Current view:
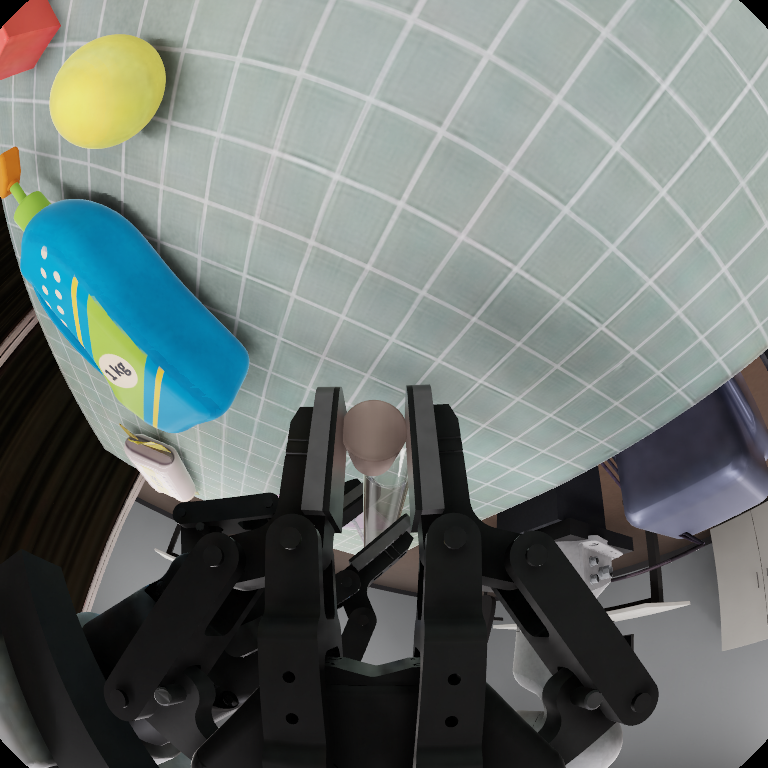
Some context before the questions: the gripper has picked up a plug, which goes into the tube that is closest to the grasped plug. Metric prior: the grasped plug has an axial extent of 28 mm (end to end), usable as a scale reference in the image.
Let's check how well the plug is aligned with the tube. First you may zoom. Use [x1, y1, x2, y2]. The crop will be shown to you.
[270, 370, 420, 520]
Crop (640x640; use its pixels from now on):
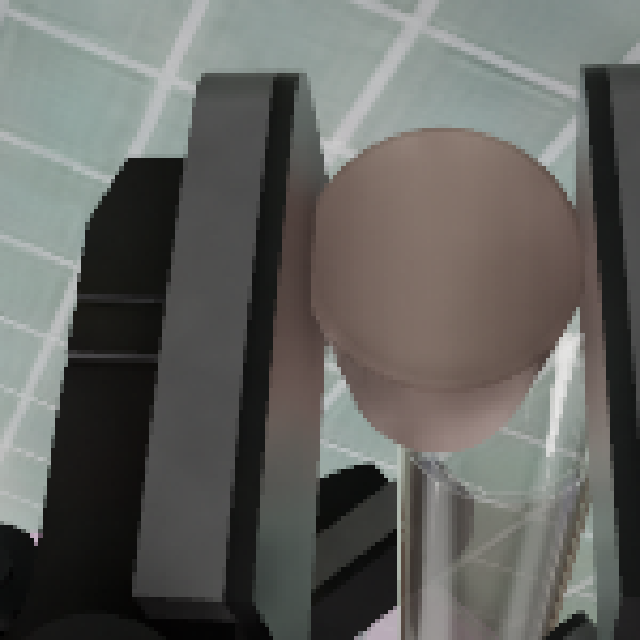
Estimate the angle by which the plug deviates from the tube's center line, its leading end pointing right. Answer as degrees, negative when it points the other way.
-1
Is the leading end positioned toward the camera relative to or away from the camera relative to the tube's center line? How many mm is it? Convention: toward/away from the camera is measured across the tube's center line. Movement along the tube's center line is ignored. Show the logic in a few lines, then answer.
Leading end at [437, 367], tube at [505, 401]
Gap along the axis ≈ 4.5 mm
Pushed straight in, it lands at [436, 391]
Its miss has a component of 3.9 px away from the camera
Scale that way ≈ 10.11 px/mm
Offset = 3.9 / 10.11 = 0.4 mm
So: 0.4 mm away
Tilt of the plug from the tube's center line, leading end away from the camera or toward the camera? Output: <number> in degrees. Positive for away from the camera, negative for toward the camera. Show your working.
Leading end at [437, 367]
20 mm back along its center line: [442, 288]
If it were straight, that would be at [443, 240]
The difference has a component of 45.4 px toward the camera
At about 11.51 px/mm, that's 45.4 / 11.51 = 3.9 mm
Its back end leans asin(3.9 / 20) = 11° that way, so its leading end points away from the camera
So: +11
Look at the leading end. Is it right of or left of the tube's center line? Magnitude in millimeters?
6.1 mm left
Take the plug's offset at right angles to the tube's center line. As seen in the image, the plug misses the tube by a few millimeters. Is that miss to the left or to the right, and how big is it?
To the left, 6.1 mm
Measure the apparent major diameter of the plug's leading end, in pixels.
183
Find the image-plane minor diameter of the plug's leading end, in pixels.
173
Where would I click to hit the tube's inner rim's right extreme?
[602, 408]
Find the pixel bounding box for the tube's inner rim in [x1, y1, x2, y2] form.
[409, 318, 601, 489]
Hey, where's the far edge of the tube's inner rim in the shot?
[512, 318]
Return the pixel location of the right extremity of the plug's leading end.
[528, 375]
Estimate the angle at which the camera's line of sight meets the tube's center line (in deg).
27
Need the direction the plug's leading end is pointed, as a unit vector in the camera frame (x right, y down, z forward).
[-0.05, 0.47, 0.88]
